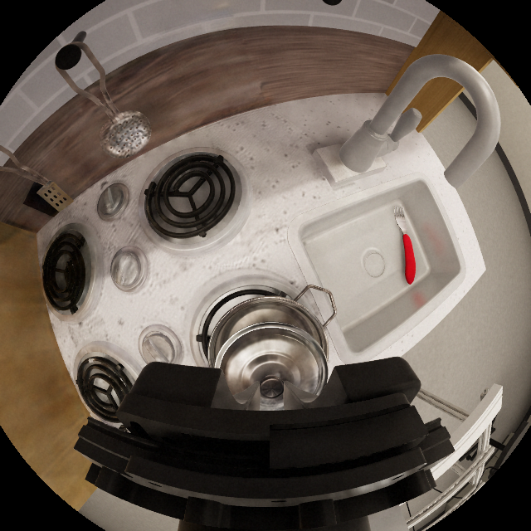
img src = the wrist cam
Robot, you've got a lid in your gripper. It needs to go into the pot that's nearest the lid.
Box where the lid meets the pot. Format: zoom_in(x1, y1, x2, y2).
zoom_in(160, 280, 370, 490)
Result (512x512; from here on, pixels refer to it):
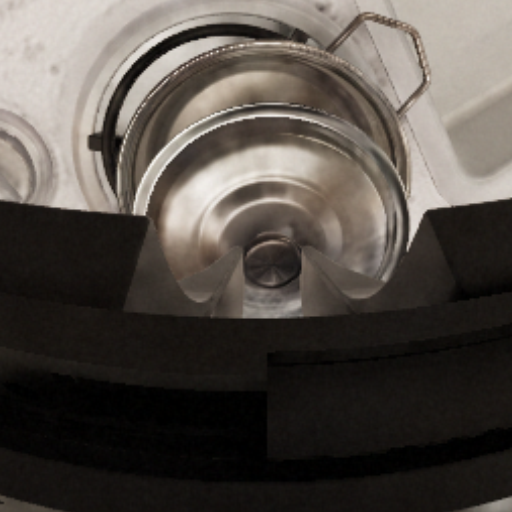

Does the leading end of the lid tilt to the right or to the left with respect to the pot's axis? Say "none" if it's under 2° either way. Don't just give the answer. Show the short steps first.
Leading end at x=271, y=236
20 mm back along its center line: x=272, y=262
If it were straight, that would be at x=277, y=262
The difference has a component of 4.9 px to the left
At about 3.49 px/mm, that's 4.9 / 3.49 = 1.4 mm
Its rear end leans asin(1.4 / 20) = 4° that way, so its leading end points to the right
Answer: right

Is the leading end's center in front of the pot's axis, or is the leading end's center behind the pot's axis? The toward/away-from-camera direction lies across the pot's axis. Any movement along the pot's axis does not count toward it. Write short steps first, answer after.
Leading end at x=271, y=236, pot at x=267, y=189
Gap along the axis ≈ 5.8 mm
Pushed straight in, it lands at x=269, y=229
Its miss has a component of 40.3 px away from the viewer
Scale that way ≈ 2.73 px/mm
Offset = 40.3 / 2.73 = 14.8 mm
Answer: behind

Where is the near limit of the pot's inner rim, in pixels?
x=236, y=49

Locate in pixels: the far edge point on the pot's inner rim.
x=294, y=307

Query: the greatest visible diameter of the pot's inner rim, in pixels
285 px

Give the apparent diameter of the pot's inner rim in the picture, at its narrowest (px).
261 px

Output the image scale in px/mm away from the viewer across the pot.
2.8

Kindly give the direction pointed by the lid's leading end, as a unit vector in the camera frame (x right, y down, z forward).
[0.02, 0.12, 0.99]
